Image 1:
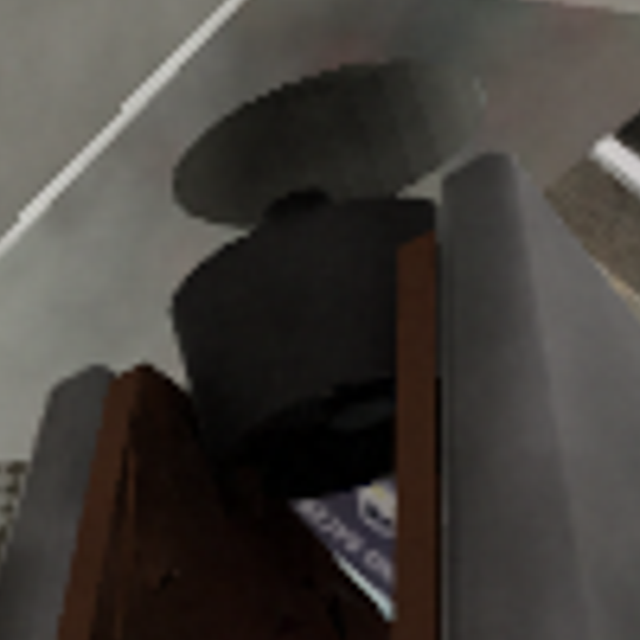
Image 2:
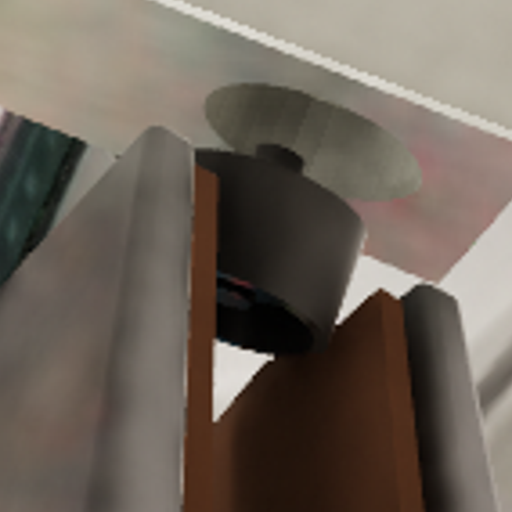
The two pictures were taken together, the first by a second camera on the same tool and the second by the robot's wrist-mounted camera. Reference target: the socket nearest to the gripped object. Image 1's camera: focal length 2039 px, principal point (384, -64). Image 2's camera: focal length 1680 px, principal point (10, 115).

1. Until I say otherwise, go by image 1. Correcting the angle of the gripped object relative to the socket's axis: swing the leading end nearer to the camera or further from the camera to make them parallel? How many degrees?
1 degree nearer
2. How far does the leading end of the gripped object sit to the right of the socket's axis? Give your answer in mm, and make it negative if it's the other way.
-3
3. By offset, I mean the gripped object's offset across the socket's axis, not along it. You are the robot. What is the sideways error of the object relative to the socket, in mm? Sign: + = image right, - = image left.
-3 mm
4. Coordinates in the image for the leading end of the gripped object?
(297, 207)
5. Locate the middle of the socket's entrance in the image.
(331, 148)
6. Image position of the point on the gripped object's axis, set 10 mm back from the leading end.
(351, 379)
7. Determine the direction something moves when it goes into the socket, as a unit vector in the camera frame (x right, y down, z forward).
[-0.29, -0.81, 0.51]
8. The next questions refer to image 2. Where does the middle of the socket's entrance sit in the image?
(310, 144)
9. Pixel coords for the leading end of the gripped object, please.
(280, 156)
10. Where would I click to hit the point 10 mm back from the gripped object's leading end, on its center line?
(236, 273)
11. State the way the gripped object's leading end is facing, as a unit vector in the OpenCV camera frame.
[0.38, -0.85, 0.35]
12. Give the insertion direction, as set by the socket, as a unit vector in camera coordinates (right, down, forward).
[0.40, -0.85, 0.34]
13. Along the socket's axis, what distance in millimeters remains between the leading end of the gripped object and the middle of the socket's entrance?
3 mm
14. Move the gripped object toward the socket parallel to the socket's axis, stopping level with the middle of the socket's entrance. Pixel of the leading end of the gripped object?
(292, 126)
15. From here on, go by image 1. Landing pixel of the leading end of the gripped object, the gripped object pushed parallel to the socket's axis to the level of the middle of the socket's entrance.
(284, 164)
